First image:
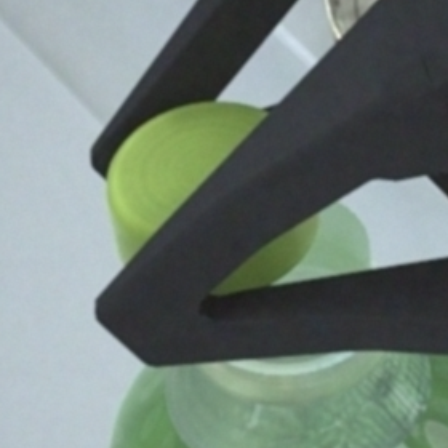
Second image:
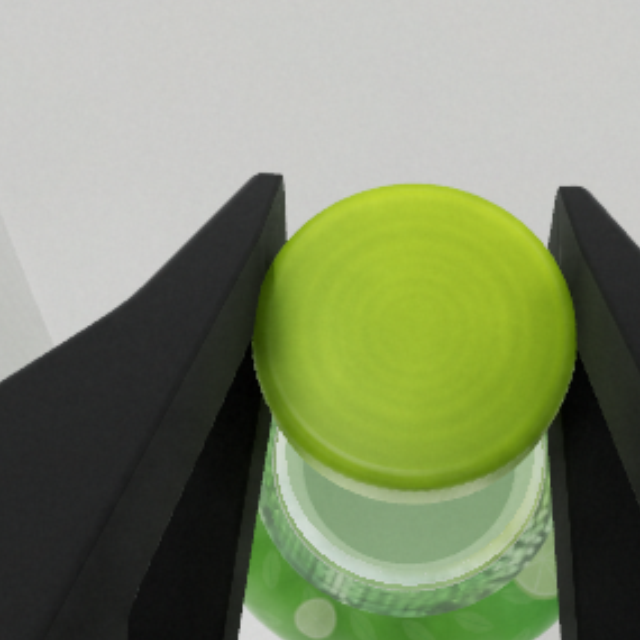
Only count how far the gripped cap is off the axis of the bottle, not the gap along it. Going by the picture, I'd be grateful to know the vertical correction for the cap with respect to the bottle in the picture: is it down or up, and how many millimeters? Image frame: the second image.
Down, 9.1 mm

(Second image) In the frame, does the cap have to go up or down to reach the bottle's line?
It has to go down in the frame.

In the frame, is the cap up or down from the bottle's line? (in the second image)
It's up from the line in the frame.

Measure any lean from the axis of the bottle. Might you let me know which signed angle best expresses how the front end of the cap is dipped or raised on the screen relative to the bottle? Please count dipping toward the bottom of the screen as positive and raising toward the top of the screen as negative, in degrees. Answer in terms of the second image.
+3°
